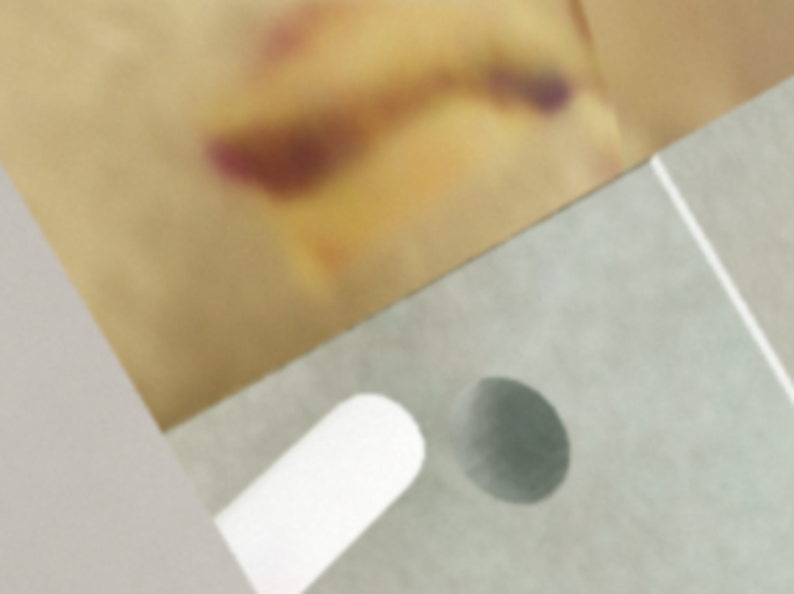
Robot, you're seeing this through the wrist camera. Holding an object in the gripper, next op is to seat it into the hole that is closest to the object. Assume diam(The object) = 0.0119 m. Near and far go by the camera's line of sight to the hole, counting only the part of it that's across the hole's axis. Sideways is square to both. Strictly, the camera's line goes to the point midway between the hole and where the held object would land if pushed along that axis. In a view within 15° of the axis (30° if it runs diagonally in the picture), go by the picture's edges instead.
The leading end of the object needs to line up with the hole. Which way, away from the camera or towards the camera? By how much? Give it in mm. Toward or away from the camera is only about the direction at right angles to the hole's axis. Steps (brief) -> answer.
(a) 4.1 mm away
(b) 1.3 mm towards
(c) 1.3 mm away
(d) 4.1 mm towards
Leading end at (384, 433), hole at (508, 441)
Gap along the axis ≈ 16.8 mm
Pushed straight in, it lands at (457, 385)
Its miss has a component of 8.6 px away from the camera
Scale that way ≈ 6.73 px/mm
Offset = 8.6 / 6.73 = 1.3 mm
Final answer: b
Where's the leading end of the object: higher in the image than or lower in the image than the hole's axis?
Higher
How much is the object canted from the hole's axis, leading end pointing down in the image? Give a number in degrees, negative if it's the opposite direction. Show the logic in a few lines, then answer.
Leading end at (384, 433)
20 mm back along its center line: (292, 522)
If it were straight, that would be at (287, 498)
The difference has a component of 22.7 px down in the image
At about 9.4 px/mm, that's 22.7 / 9.4 = 2.4 mm
Its back end leans asin(2.4 / 20) = 7° that way, so its leading end points up in the image
Final answer: -7
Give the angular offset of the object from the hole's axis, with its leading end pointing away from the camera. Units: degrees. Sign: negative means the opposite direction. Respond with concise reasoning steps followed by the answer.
If it were straight, the object would be seen about 39° from end-on
It's seen about 43° from end-on
Its back end leans 43 - 39 = 4° away from the camera, so its leading end points towards the camera
Final answer: -4
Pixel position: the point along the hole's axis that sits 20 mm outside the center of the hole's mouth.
(423, 503)
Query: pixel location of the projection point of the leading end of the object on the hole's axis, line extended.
(437, 492)
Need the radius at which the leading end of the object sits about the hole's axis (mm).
9.0 mm
